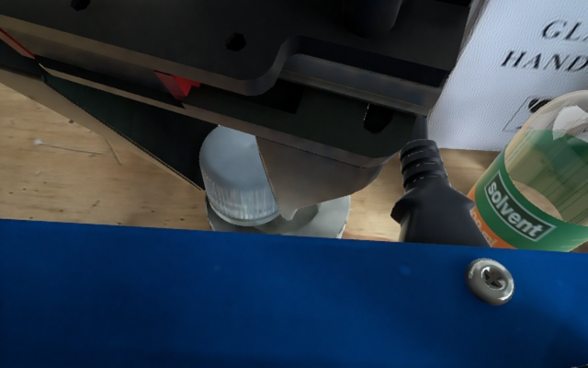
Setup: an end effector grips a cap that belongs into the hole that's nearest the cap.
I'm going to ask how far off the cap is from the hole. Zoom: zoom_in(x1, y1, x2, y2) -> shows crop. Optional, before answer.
zoom_in(70, 40, 350, 320)
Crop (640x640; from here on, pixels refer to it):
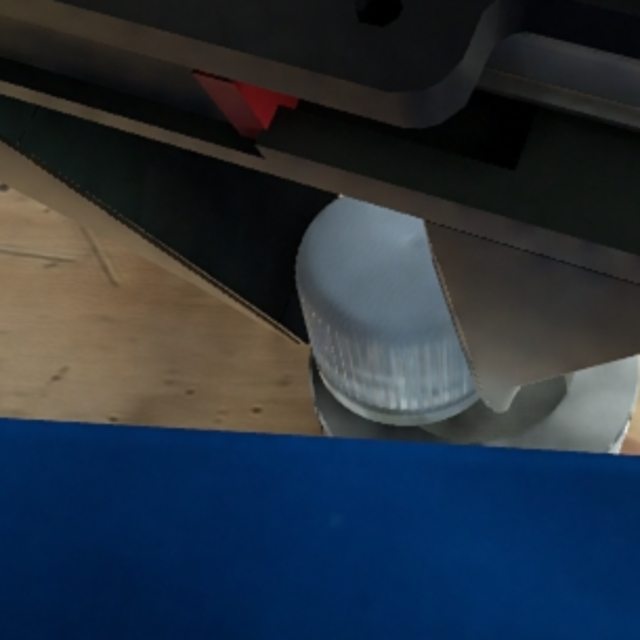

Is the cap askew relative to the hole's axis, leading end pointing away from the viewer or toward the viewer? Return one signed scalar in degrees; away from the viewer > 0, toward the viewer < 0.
-1

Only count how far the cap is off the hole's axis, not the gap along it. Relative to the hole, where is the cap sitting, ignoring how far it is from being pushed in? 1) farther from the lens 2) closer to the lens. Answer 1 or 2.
1

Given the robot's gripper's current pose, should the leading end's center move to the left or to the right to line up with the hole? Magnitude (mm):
Right, 10.9 mm

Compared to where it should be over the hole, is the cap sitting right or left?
left

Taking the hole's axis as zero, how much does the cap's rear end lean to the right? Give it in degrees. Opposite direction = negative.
1

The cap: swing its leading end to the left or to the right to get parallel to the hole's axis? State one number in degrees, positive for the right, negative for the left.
1

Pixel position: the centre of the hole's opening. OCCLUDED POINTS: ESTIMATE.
(476, 351)

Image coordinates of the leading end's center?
(411, 341)

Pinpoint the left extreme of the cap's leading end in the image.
(314, 346)

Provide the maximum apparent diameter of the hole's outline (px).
201 px

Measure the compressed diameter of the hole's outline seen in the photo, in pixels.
169 px

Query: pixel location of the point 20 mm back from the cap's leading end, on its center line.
(404, 266)

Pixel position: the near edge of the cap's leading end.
(413, 425)

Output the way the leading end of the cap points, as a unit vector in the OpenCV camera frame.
[-0.05, 0.57, 0.82]

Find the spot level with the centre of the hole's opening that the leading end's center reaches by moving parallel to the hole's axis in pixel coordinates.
(411, 344)
